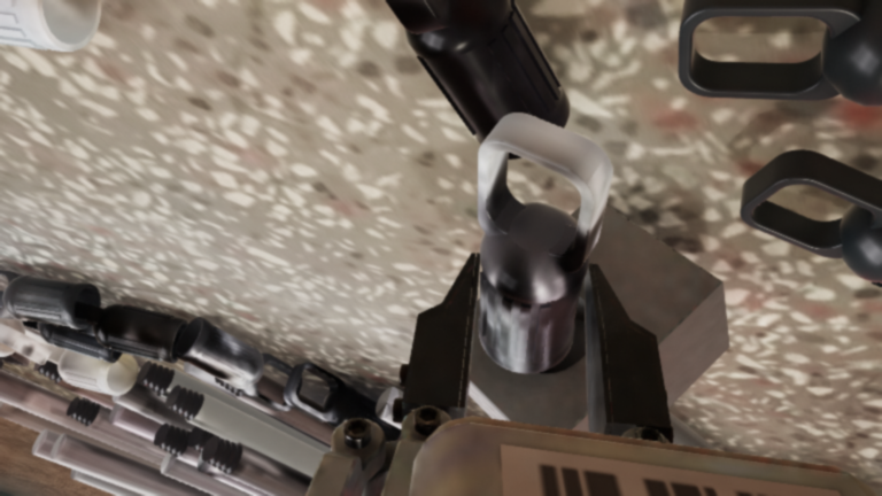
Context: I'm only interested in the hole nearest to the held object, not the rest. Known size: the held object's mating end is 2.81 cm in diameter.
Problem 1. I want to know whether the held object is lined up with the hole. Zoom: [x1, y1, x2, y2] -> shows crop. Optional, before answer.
[330, 70, 730, 470]
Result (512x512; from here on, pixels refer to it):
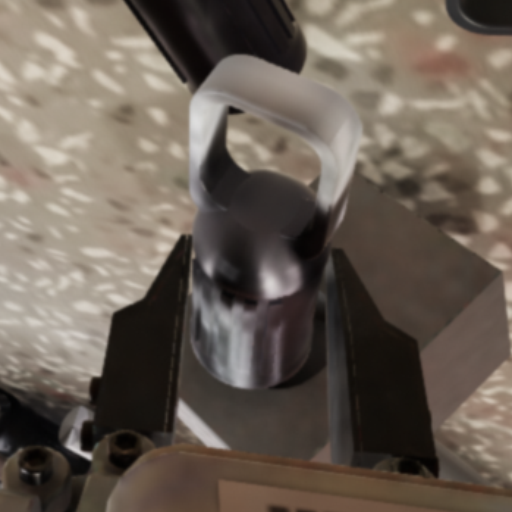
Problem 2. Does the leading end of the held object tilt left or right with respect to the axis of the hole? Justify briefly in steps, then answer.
Leading end at (250, 335)
50 mm back along its center line: (266, 205)
If it were straight, that would be at (185, 212)
The difference has a component of 75.6 px right
At about 5.31 px/mm, that's 75.6 / 5.31 = 14.2 mm
Its back end leans asin(14.2 / 50) = 16° that way, so its leading end points left
Answer: left
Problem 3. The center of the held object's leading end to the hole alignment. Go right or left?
right
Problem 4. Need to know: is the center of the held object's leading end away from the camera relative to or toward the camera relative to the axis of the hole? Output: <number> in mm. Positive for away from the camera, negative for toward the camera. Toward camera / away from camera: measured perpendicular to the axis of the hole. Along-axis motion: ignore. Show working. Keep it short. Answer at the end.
Leading end at (250, 335), hole at (281, 333)
Gap along the axis ≈ 13.6 mm
Pushed straight in, it lands at (264, 362)
Its miss has a component of 18.4 px toward the camera
Scale that way ≈ 3.65 px/mm
Offset = 18.4 / 3.65 = 5.0 mm
Answer: -5.0
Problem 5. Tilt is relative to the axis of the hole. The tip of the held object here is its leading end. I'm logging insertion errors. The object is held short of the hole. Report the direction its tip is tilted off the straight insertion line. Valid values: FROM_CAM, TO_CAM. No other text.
FROM_CAM
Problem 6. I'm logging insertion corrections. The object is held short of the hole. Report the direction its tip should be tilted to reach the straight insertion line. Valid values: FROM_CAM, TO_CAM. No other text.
TO_CAM
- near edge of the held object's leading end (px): (273, 387)
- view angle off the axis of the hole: 31°
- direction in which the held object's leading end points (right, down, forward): [0.03, 0.58, 0.82]
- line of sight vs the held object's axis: 29°
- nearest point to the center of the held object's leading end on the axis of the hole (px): (268, 306)
